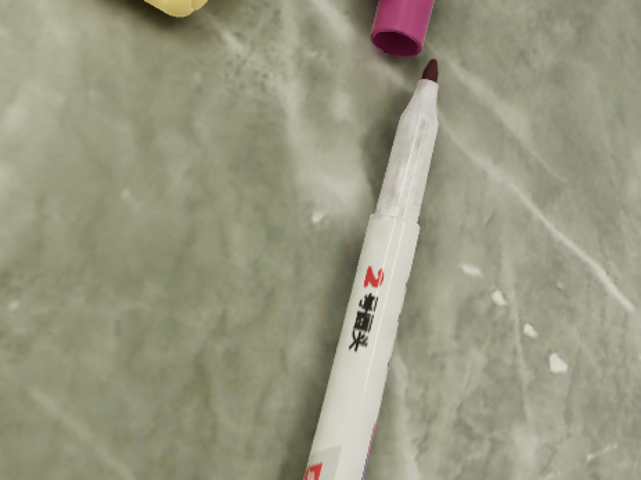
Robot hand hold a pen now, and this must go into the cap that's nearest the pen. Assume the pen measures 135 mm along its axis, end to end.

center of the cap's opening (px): [395, 43]
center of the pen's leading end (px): [434, 59]
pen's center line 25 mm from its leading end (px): [406, 172]
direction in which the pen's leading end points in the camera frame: [0.23, -0.96, 0.18]
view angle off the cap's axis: 62.8°
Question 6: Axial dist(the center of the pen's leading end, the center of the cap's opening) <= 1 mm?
yes
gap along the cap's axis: 0.4 mm
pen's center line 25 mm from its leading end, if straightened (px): [407, 173]
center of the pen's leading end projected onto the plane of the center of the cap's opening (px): [434, 57]
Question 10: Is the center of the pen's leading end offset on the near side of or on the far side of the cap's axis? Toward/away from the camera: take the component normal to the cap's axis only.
far side
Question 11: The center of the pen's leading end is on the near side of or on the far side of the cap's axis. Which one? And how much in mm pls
far side, 1.7 mm
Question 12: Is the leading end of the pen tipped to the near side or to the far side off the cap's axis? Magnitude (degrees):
far side, 0.6°
